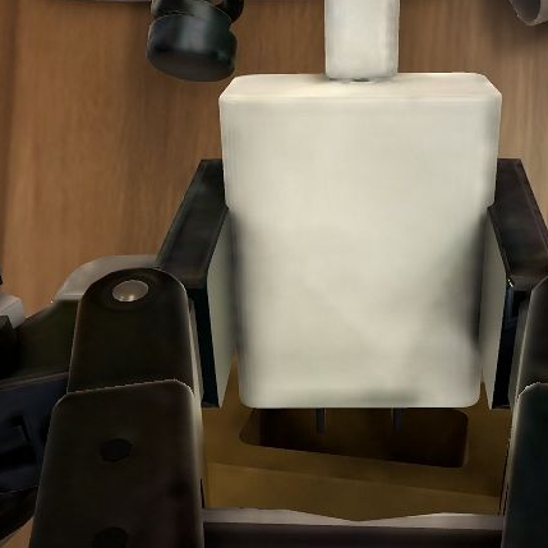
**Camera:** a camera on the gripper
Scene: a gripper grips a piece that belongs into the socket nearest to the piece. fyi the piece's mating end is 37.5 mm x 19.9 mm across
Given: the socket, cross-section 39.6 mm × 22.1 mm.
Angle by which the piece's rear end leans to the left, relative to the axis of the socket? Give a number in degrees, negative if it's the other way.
3.1

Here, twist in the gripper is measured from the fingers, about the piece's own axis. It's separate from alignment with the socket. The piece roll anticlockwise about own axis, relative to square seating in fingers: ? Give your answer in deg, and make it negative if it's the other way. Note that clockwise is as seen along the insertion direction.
1.4

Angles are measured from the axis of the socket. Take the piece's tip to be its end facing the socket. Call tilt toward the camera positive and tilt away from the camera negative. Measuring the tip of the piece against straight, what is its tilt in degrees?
-5.8°

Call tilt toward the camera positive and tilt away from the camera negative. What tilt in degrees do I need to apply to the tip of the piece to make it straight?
+5.8°

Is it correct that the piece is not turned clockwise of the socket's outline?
Yes

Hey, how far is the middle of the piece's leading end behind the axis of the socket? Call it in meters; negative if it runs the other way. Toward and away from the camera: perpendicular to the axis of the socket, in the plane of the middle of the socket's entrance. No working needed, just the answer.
-0.0079

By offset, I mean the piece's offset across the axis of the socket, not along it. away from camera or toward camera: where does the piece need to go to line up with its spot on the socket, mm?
away from camera, 7.9 mm

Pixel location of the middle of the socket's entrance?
(357, 426)

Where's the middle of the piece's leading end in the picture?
(358, 423)

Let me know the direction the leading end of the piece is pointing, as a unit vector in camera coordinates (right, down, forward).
[0.01, 0.91, 0.41]

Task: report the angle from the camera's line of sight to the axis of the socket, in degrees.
62.3

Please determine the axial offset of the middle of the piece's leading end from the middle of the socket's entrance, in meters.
0.0047

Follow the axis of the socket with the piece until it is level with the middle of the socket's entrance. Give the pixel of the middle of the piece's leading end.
(357, 447)

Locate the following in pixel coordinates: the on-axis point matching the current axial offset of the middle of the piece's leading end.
(359, 402)
